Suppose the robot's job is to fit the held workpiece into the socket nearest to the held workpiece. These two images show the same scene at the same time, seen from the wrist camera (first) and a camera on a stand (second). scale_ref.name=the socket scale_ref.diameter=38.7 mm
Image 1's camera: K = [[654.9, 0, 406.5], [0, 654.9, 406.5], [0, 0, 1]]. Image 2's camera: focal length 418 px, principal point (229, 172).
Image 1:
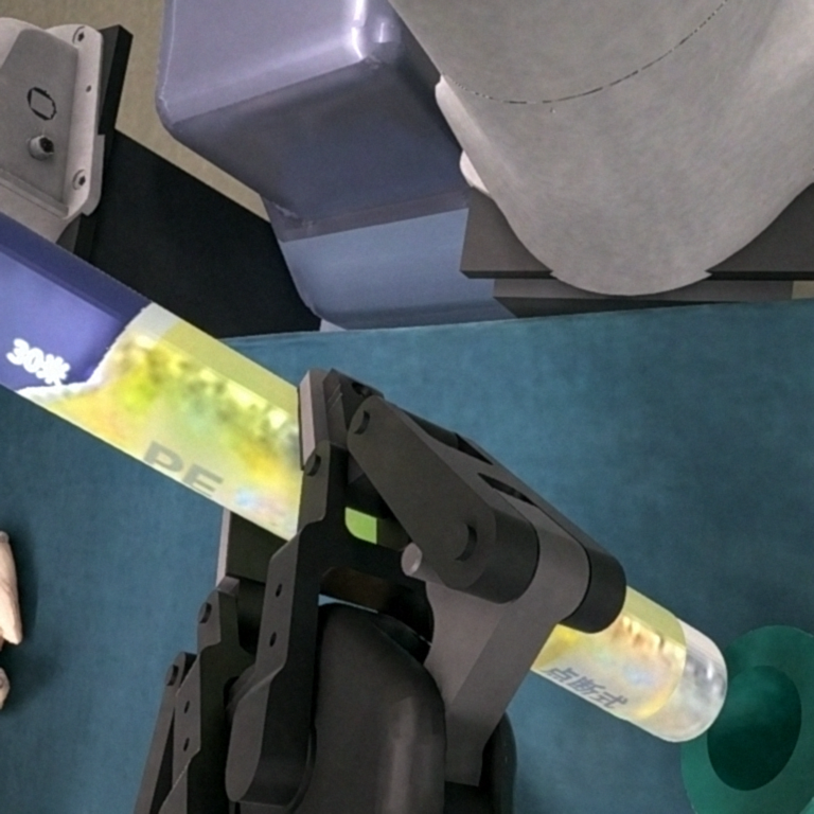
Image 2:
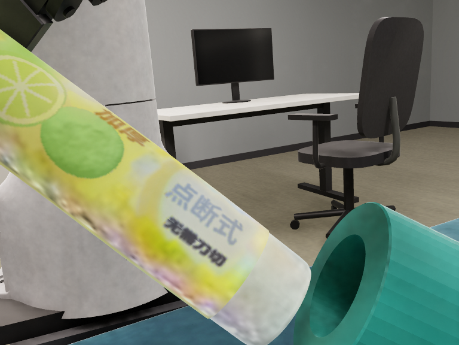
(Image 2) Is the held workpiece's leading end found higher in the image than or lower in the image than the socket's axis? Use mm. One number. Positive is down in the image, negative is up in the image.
15.0

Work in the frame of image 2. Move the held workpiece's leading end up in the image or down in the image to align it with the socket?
Up
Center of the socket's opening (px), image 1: (750, 724)
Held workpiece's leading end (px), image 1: (684, 687)
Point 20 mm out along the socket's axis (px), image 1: (695, 692)
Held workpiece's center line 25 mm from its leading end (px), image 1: (627, 654)
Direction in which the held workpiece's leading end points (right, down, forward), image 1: [0.83, 0.51, 0.23]
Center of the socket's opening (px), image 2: (335, 283)
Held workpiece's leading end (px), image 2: (281, 305)
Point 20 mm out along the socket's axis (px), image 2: (285, 260)
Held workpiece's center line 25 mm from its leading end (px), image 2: (225, 264)
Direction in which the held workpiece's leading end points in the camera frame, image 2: [0.80, 0.60, 0.03]
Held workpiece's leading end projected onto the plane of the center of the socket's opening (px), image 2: (318, 322)
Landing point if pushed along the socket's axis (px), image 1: (722, 708)
